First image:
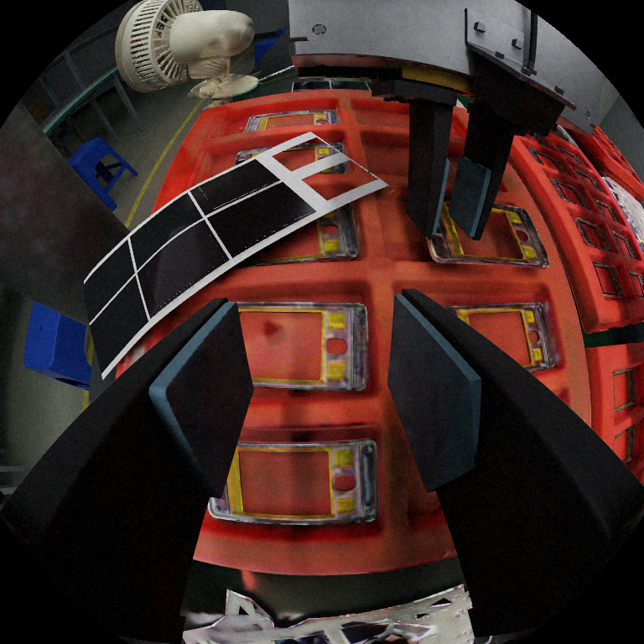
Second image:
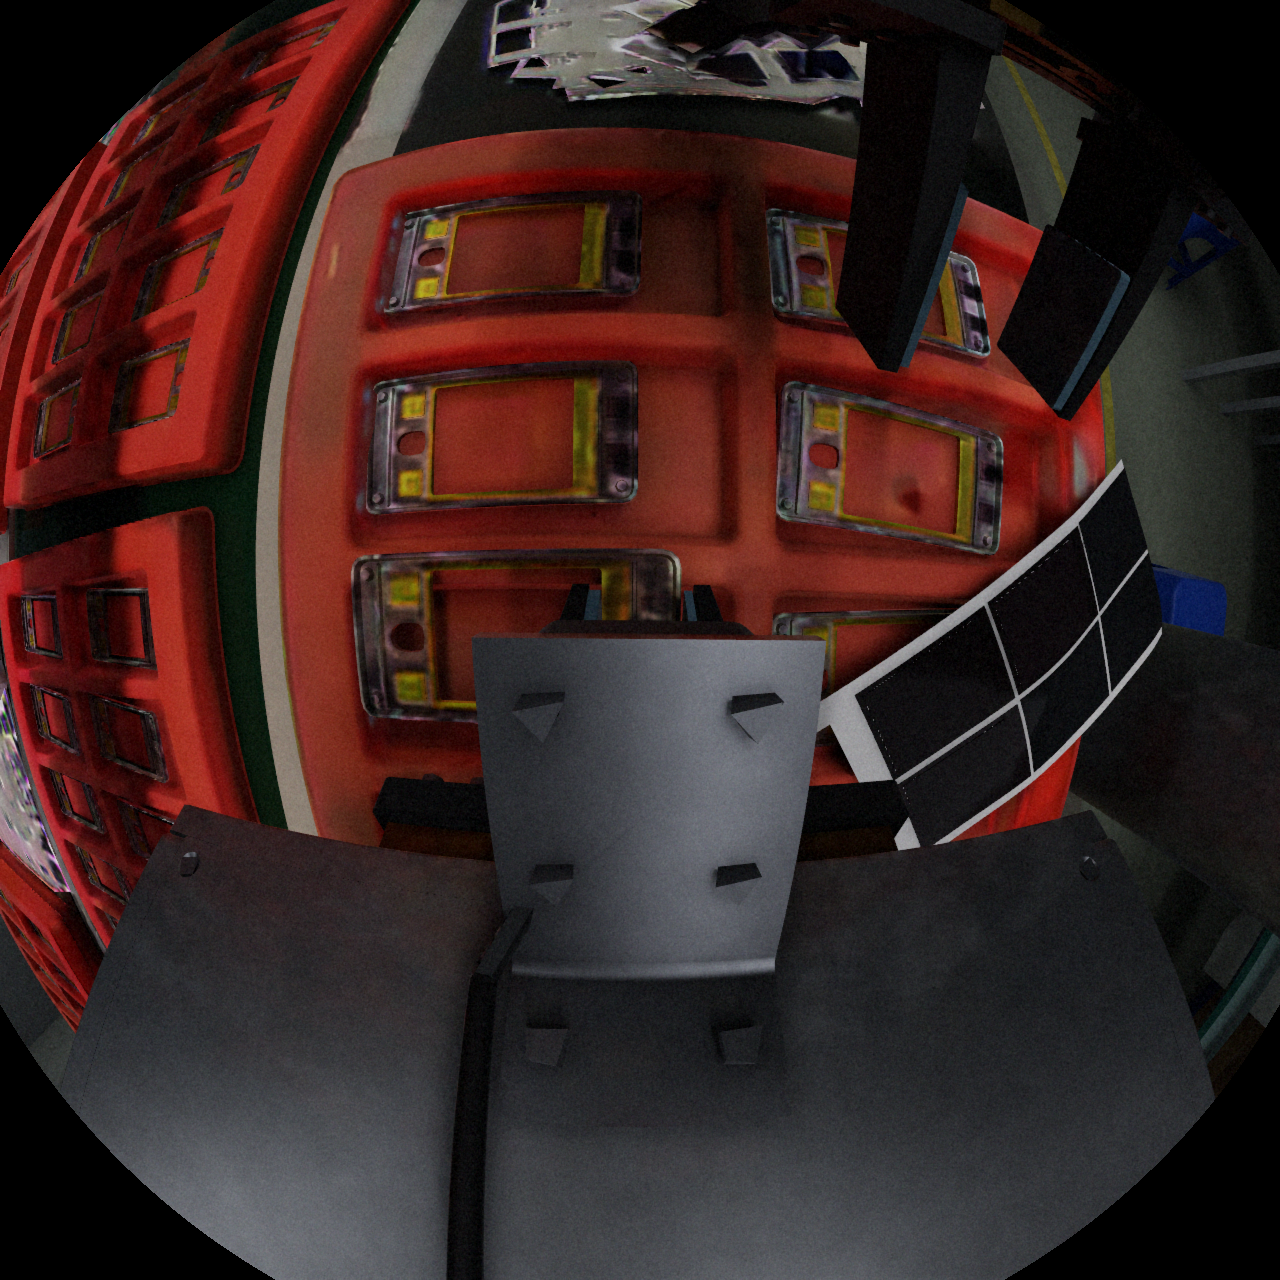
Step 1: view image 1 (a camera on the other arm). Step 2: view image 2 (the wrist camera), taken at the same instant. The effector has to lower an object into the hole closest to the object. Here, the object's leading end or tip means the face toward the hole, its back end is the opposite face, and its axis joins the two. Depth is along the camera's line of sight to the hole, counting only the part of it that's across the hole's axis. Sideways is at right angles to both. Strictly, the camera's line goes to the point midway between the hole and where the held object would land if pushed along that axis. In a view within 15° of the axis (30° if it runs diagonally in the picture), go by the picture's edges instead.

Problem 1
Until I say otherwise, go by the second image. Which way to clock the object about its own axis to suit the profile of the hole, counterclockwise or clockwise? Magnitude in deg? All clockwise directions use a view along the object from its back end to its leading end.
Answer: 0 deg

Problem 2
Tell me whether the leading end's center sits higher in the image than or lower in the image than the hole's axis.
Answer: higher

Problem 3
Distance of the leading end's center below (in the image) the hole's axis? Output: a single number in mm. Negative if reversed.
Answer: -18

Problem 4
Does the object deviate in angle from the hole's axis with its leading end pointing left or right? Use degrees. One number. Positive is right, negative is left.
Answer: 0

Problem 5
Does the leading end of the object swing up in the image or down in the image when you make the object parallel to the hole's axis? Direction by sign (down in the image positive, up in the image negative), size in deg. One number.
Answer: 0

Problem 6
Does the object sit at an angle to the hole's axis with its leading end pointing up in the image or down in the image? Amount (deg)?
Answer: 0 deg

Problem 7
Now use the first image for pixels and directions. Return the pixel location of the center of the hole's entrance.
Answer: (466,223)

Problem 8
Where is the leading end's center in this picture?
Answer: (487,232)

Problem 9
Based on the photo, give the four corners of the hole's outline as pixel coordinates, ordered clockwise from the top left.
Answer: (372,184), (513,201), (542,268), (389,262)

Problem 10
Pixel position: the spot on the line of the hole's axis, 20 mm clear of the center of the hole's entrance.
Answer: (479,205)

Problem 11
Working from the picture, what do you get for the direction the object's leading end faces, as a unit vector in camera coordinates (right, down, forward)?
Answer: [0.01, 0.29, 0.96]

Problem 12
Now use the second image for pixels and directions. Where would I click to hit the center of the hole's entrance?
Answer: (529,684)

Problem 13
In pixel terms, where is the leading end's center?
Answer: (507,636)

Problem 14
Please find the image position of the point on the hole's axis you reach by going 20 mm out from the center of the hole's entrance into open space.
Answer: (515,703)

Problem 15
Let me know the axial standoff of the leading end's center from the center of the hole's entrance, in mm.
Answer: 15 mm

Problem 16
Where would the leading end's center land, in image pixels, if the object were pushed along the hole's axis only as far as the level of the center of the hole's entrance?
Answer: (519,628)

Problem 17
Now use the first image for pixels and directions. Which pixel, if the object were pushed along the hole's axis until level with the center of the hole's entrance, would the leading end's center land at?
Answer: (477,245)

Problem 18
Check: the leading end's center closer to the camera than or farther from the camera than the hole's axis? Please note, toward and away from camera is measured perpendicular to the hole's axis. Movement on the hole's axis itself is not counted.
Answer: closer

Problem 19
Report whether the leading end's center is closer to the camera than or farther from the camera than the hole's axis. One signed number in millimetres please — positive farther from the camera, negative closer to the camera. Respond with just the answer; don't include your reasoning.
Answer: -10
